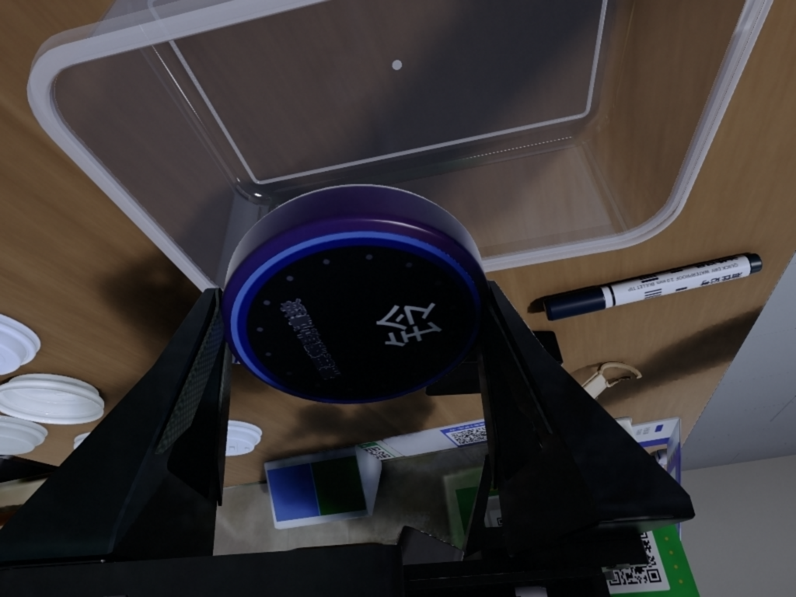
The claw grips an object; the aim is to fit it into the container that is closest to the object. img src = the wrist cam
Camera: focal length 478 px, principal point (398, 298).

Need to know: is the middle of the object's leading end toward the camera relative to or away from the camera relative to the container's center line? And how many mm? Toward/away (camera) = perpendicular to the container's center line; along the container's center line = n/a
Away, 20.3 mm
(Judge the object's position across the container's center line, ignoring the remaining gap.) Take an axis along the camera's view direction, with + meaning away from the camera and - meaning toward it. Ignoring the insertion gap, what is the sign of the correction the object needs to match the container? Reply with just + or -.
-
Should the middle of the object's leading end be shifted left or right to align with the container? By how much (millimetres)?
Right, 21.0 mm
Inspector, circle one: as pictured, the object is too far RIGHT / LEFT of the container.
Left
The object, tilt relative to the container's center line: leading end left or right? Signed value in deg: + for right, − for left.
-1.3
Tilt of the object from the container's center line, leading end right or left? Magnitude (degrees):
Left, 1.3 deg
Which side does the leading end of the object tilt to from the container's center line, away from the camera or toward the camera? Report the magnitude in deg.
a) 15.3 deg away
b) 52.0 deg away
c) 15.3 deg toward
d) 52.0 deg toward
a
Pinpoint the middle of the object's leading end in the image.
(357, 286)
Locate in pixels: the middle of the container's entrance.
(411, 178)
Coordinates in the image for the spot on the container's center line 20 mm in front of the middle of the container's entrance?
(417, 222)
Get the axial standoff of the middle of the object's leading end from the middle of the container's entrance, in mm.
28.1 mm
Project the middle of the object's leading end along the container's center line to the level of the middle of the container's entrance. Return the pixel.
(355, 224)
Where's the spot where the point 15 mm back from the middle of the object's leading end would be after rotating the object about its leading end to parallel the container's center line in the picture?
(358, 325)
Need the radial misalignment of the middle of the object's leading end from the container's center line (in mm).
29.2 mm
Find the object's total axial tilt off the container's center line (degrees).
15.3 deg
